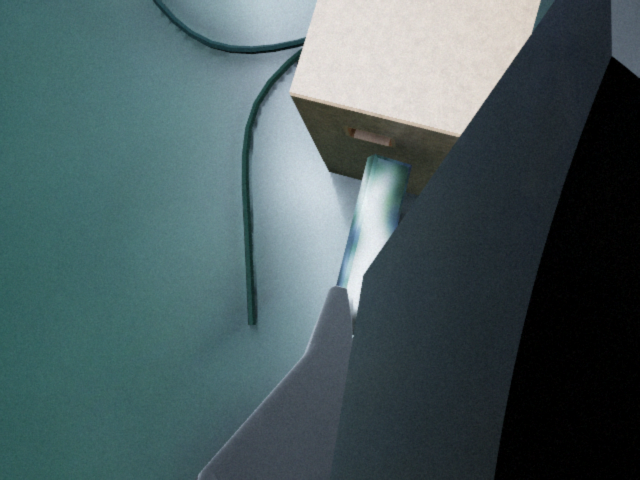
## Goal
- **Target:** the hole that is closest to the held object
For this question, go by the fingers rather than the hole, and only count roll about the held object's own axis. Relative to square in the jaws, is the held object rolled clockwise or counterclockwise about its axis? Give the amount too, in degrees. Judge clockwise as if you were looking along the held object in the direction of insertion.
Clockwise, 6 degrees
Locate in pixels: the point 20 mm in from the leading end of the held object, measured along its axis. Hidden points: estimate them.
(364, 244)
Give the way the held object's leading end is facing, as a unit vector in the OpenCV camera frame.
[0.29, -0.95, 0.09]
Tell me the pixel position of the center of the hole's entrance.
(369, 137)
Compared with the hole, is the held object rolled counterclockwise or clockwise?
Clockwise
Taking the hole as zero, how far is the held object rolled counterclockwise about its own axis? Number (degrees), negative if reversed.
-22
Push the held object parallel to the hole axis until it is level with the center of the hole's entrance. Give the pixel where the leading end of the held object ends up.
(395, 142)
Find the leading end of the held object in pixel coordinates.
(390, 160)
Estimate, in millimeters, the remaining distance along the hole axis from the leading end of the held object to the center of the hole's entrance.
4.2 mm
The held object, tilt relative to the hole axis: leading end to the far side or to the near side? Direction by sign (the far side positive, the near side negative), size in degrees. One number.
0
